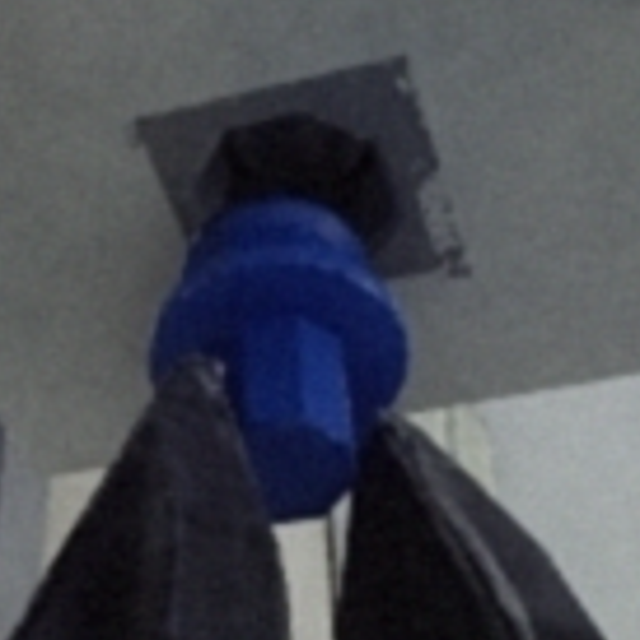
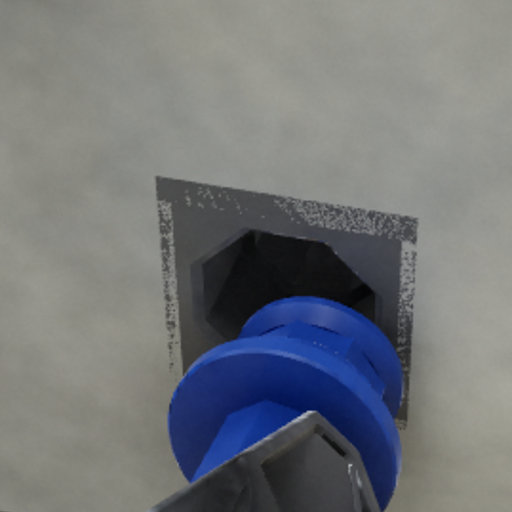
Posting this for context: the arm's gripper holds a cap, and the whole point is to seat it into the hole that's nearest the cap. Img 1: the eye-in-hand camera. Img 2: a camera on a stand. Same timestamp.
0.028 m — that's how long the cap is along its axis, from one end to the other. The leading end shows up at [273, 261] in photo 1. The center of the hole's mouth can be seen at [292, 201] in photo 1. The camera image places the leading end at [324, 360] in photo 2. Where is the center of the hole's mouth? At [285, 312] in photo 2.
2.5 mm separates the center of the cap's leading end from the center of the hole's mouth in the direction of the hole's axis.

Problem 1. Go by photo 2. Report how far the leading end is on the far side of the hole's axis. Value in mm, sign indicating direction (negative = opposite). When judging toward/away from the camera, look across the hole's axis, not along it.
+1.7

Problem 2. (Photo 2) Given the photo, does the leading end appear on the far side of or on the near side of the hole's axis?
Far side

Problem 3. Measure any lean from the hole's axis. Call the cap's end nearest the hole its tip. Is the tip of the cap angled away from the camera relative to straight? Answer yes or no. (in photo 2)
yes
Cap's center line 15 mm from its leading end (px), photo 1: [279, 362]
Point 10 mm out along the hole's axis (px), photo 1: [287, 266]
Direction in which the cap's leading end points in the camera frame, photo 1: [-0.04, -0.43, 0.90]
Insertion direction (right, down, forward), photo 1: [0.06, -0.48, 0.88]
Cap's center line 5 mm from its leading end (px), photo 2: [310, 388]
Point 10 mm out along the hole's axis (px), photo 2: [257, 375]
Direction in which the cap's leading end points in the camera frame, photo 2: [0.30, -0.47, 0.83]
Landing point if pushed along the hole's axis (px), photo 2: [330, 345]
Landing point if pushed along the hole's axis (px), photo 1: [274, 245]
